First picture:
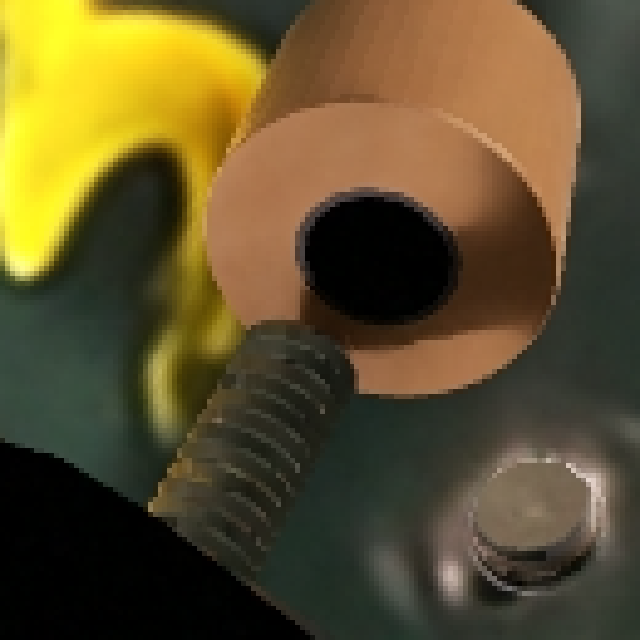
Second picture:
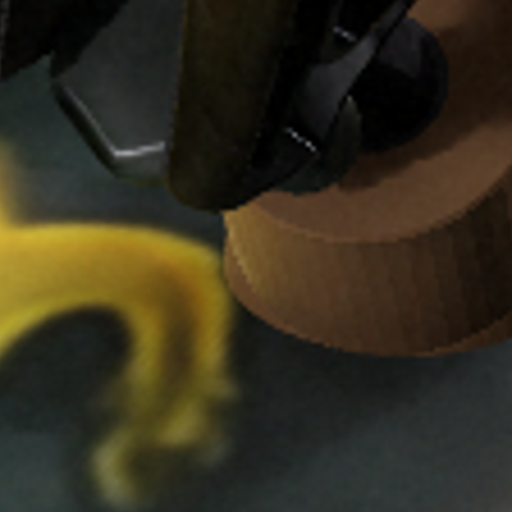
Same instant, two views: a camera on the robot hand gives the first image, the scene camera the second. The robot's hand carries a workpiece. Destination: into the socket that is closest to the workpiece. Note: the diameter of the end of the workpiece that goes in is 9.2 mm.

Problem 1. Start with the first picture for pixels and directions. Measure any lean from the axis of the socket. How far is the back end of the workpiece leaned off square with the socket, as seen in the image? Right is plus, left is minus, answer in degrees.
-7°
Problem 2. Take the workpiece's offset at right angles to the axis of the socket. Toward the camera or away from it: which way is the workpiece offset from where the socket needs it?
Away
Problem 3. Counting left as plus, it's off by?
3 mm
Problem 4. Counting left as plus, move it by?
-3 mm
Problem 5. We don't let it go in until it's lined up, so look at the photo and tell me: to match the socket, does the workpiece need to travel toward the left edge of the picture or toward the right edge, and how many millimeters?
Toward the right edge, 3 mm
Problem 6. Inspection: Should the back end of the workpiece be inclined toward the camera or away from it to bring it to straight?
The back end should be inclined 19° toward the camera.
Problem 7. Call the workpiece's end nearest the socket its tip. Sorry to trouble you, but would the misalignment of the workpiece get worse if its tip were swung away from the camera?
No
